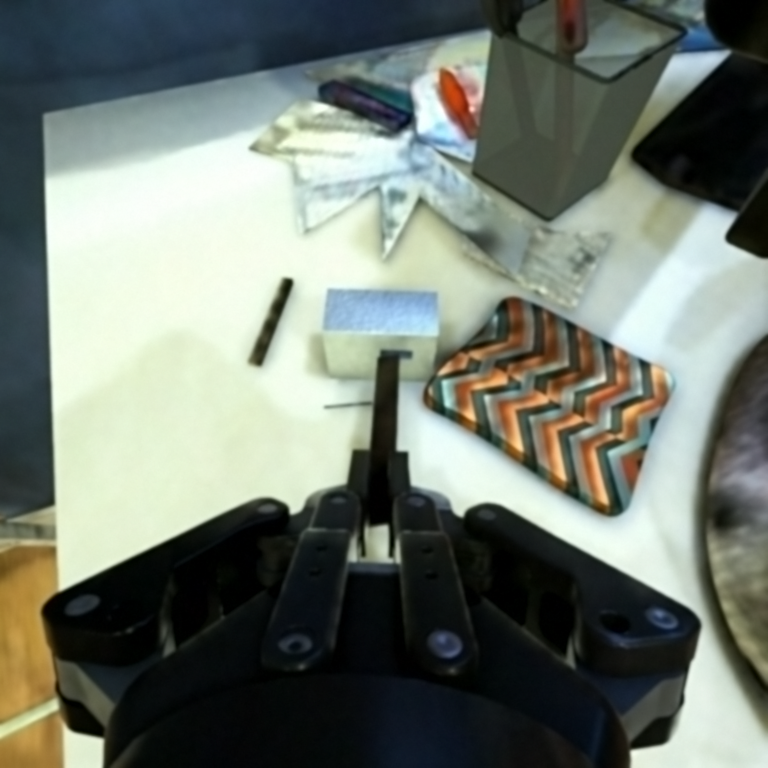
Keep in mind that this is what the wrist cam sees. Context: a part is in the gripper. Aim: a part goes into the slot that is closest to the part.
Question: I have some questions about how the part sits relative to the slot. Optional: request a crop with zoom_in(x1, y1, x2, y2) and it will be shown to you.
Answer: zoom_in(330, 300, 460, 430)
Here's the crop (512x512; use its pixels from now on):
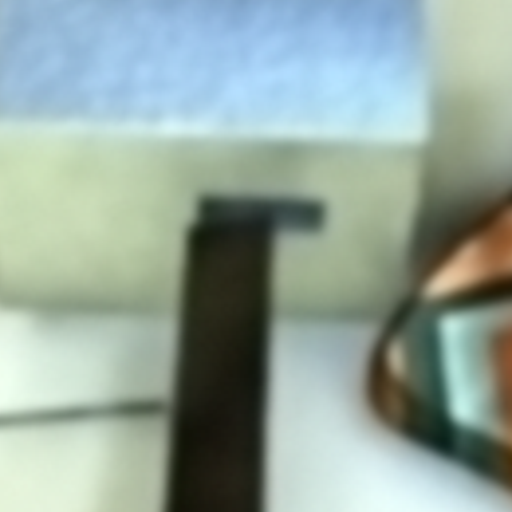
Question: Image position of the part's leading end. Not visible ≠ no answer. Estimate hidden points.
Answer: [230, 224]
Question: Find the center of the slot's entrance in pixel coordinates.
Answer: [260, 214]
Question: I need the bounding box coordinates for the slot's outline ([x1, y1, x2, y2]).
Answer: [195, 195, 327, 234]
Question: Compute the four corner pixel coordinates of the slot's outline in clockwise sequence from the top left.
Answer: [195, 195], [327, 199], [324, 234], [195, 229]
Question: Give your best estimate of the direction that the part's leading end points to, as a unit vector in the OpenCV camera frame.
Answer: [0.04, -0.75, 0.66]
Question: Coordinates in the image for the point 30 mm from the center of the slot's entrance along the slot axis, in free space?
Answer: [253, 429]
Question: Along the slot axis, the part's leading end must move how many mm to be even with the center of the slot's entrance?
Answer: 4.9 mm
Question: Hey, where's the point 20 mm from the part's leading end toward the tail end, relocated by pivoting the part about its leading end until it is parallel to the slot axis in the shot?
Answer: [224, 368]
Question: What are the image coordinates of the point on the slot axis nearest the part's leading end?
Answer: [259, 248]
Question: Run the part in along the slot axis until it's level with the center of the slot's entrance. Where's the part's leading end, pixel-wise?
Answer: [232, 190]
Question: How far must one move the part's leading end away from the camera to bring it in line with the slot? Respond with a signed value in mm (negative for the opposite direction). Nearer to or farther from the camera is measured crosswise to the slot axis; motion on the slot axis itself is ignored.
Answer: 5.0
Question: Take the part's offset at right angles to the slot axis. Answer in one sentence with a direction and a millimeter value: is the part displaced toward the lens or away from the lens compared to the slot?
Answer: It is displaced 5.0 mm toward the lens.
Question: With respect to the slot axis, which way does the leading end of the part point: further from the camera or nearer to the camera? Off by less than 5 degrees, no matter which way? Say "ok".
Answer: Further
